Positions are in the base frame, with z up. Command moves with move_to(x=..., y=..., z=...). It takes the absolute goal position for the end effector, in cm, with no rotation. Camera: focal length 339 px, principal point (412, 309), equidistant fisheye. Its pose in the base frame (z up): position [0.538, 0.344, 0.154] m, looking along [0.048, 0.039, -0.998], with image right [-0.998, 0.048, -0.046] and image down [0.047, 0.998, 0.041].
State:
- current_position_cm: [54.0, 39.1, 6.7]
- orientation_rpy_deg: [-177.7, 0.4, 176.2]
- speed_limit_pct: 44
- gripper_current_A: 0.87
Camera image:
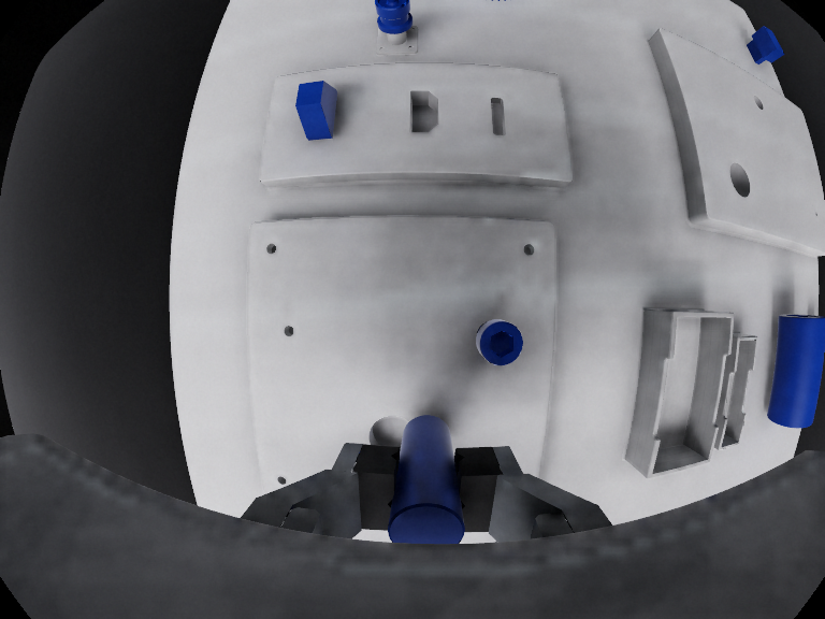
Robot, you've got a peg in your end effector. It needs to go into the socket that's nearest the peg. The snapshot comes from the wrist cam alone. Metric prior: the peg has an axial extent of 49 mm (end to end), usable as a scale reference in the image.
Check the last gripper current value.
0.87 A

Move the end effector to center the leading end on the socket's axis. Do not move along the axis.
move_to(x=55.2, y=39.4, z=6.7)

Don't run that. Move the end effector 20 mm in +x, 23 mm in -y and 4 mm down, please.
move_to(x=56.0, y=36.8, z=6.3)
